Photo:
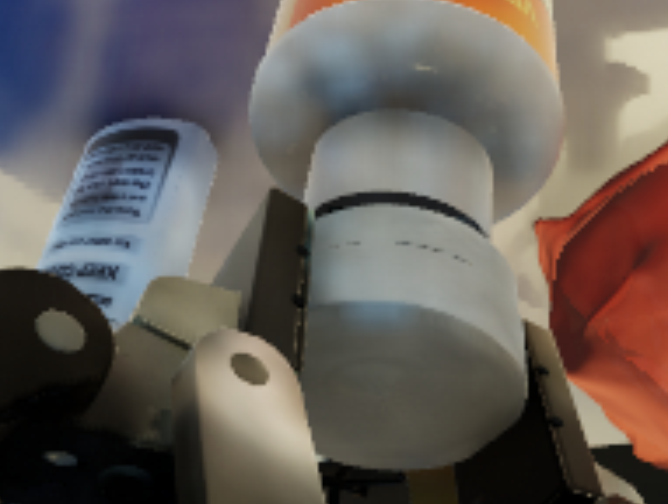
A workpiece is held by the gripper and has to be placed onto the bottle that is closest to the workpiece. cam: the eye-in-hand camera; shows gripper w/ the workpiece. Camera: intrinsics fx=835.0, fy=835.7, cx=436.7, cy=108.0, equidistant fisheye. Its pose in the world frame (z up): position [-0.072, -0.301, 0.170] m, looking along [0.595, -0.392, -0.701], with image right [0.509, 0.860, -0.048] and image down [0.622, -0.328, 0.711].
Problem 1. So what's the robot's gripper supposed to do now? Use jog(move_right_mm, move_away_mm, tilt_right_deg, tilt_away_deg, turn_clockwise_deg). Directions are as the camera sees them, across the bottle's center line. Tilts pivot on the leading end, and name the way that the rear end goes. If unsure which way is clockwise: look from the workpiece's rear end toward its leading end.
jog(-0.7, -0.6, 0, 12, 0)

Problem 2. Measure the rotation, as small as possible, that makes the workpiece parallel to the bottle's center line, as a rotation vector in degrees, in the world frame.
[7, 10, 0]

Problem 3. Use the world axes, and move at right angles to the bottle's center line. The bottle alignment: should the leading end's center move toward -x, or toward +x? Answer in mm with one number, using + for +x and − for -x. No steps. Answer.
-0.9

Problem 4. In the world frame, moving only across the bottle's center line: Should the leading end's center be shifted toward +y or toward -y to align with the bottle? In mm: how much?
0.2 mm -y

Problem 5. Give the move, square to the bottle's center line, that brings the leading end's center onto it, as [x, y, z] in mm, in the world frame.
[-0.9, -0.2, 0.0]

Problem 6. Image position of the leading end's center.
[393, 299]

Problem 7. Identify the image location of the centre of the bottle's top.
[393, 252]

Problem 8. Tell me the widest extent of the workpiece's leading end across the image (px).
248

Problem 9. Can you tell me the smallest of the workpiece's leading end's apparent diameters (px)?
170

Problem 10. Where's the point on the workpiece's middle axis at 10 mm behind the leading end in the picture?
[388, 348]

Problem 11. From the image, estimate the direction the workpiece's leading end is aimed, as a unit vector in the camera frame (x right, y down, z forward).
[0.03, -0.55, 0.84]

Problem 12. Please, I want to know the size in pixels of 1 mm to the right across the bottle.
6.3

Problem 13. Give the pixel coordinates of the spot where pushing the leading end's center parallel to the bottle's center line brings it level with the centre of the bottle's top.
[397, 254]
